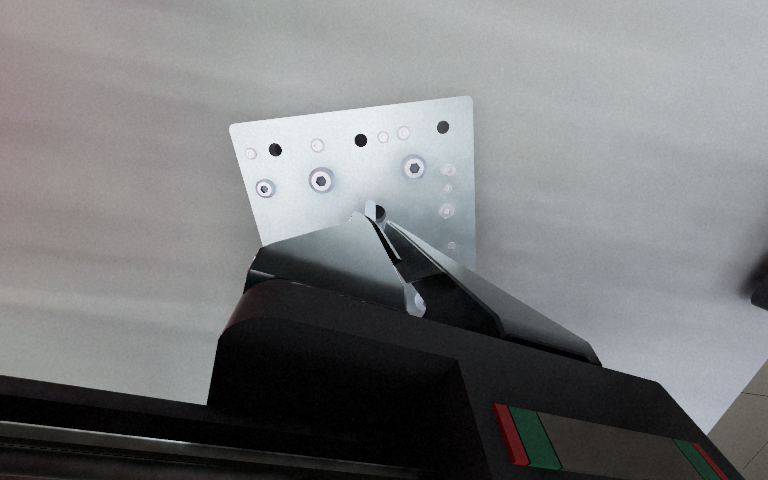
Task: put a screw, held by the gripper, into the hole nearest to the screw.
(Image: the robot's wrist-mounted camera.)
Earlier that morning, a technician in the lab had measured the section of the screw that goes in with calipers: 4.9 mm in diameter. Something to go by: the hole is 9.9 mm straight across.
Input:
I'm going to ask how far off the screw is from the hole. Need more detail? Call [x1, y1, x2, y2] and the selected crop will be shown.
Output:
[320, 140, 420, 240]
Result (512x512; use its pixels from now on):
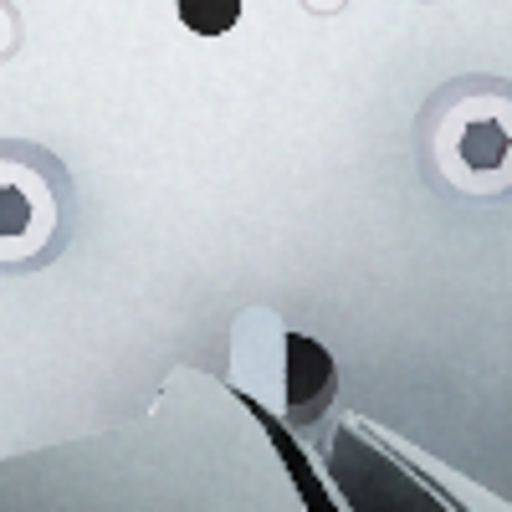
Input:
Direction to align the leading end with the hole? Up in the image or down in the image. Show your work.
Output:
Leading end at (258, 325), hole at (289, 381)
Gap along the axis ≈ 7.9 mm
Pushed straight in, it lands at (257, 309)
Its miss has a component of 72.6 px up in the image
Scale that way ≈ 9.78 px/mm
Offset = 72.6 / 9.78 = 7.4 mm
Final answer: Down
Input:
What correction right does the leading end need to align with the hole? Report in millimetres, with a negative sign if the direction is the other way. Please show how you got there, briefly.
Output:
Leading end at (258, 325), hole at (289, 381)
Gap along the axis ≈ 7.9 mm
Pushed straight in, it lands at (257, 309)
Its miss has a component of 31.0 px left
Scale that way ≈ 9.96 px/mm
Offset = 31.0 / 9.96 = 3.1 mm
Final answer: 3.1
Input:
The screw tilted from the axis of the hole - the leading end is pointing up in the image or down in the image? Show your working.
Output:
Leading end at (258, 325)
10 mm back along its center line: (256, 384)
If it were straight, that would be at (260, 348)
The difference has a component of 37.2 px down in the image
At about 11.08 px/mm, that's 37.2 / 11.08 = 3.4 mm
Its tail end leans asin(3.4 / 10) = 20° that way, so its leading end points up in the image
Final answer: Up
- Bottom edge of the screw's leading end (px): (259, 347)
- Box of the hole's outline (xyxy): [239, 332, 337, 428]
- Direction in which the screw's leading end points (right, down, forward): [-0.02, -0.63, 0.78]
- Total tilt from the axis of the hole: 20°
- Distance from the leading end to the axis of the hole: 8.0 mm
